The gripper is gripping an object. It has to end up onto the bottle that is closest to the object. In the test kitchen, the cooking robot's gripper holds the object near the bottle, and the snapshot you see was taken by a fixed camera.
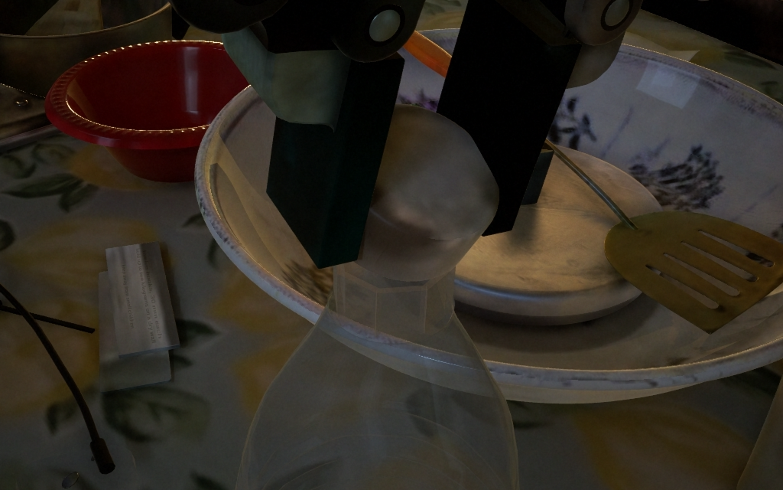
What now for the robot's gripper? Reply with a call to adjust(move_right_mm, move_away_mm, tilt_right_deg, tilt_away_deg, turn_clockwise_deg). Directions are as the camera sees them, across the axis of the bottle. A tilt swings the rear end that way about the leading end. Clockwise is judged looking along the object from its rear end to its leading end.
adjust(0.4, 2.6, -19, 19, 0)
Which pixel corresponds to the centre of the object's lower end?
(392, 214)
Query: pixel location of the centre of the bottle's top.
(393, 255)
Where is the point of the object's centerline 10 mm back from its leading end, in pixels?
(413, 180)
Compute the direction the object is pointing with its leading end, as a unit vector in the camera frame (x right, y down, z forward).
[-0.34, 0.53, 0.77]
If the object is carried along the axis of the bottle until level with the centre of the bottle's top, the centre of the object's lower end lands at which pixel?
(390, 264)
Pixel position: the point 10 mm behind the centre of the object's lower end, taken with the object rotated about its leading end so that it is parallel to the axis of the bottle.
(394, 164)
